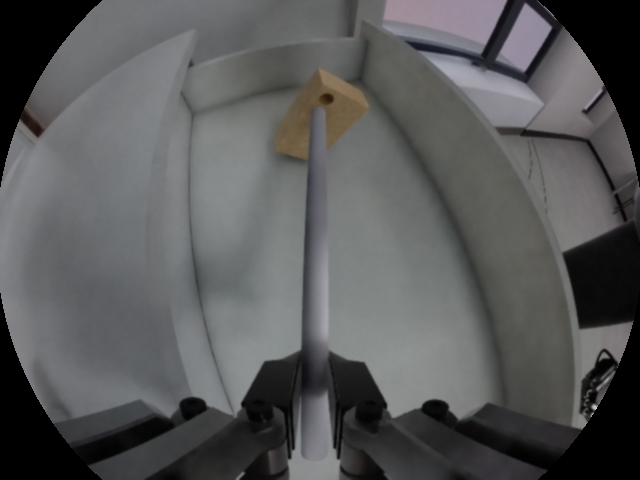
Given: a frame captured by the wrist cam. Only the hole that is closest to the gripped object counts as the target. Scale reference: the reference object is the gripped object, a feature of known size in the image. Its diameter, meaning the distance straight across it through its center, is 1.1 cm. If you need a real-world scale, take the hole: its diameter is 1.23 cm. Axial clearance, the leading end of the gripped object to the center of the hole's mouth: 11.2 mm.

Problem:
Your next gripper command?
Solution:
Tilt the gripped object's tail end 5.7° to the right and 9.0° further from the camera, pivoting on its leading end. Move the gripped object 8.7 mm to the right and 2.3 mm nearer to the camera. Then slide it straight in.
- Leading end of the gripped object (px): x=318, y=111
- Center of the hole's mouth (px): x=326, y=99
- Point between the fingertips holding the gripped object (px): x=314, y=351
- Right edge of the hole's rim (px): x=334, y=97
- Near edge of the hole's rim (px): x=325, y=93
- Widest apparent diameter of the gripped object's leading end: 14 px
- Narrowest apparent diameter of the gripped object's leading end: 11 px
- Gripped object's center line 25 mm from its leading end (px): x=317, y=128
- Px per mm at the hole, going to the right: 1.2
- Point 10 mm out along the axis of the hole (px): x=328, y=106
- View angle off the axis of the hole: 36.3°
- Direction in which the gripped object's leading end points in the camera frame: [0.00, -0.90, 0.44]
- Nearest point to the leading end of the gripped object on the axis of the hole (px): x=328, y=107
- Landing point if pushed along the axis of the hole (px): x=316, y=103
